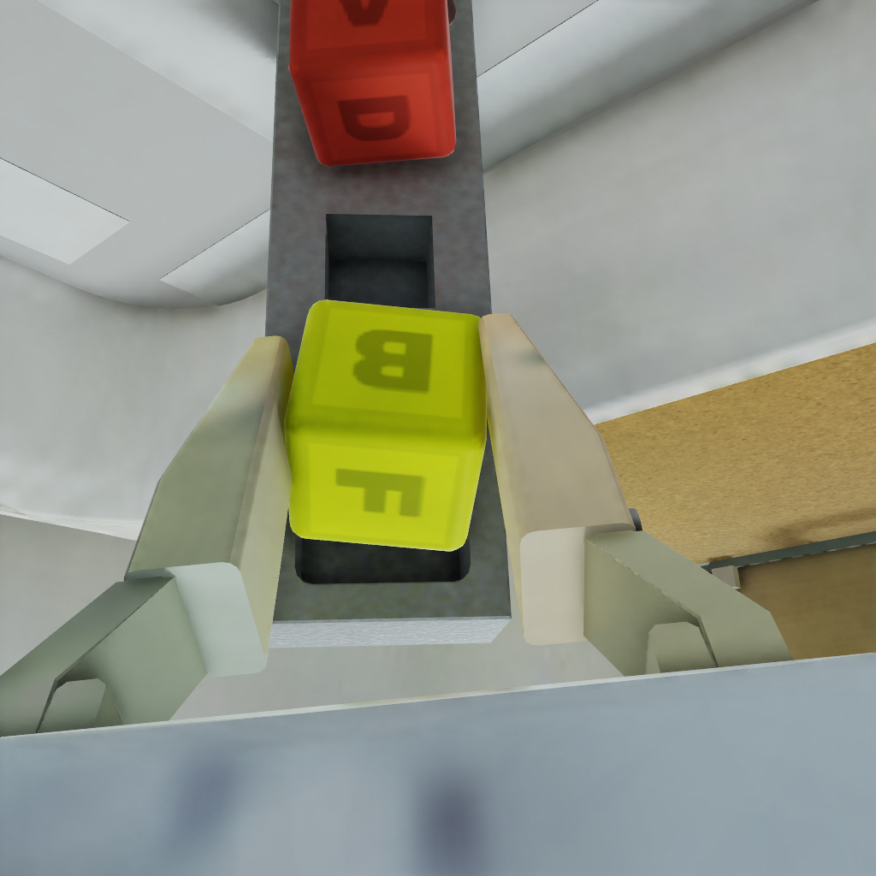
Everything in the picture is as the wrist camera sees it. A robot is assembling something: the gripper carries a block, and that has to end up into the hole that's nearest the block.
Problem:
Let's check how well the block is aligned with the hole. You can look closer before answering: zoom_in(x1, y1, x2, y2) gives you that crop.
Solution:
zoom_in(190, 320, 550, 680)
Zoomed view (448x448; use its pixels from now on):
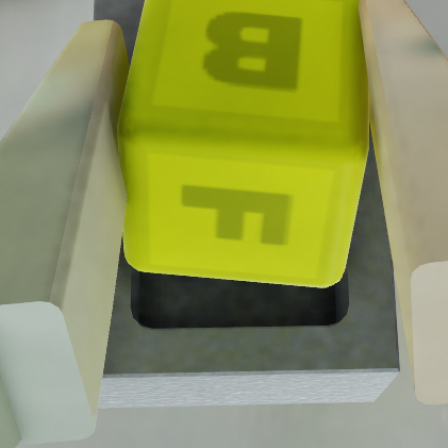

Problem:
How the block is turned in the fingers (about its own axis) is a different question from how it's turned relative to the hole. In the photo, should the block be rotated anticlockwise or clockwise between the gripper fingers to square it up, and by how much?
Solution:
It should be rotated 6° anticlockwise between the fingers.

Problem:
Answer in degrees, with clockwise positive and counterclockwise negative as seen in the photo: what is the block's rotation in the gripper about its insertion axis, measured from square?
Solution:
+6°
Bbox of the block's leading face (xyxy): [126, 122, 342, 294]
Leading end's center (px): (241, 203)

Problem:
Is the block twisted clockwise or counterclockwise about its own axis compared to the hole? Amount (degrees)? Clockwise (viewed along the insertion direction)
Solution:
Clockwise, 6 deg

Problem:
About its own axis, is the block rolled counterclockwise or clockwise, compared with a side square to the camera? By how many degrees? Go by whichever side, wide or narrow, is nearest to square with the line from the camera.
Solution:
Clockwise, 2 deg
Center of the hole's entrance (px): (239, 221)
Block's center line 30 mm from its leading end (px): (251, 72)
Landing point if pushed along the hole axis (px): (240, 222)
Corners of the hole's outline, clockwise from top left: (135, 124), (340, 123), (350, 325), (129, 329)
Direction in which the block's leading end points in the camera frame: [-0.09, 0.67, 0.74]
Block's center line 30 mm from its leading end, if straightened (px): (245, 135)

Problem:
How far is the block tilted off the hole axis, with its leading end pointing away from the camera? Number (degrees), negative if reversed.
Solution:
-21

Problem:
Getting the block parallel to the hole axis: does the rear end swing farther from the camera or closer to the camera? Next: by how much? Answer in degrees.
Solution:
Closer, 21 deg
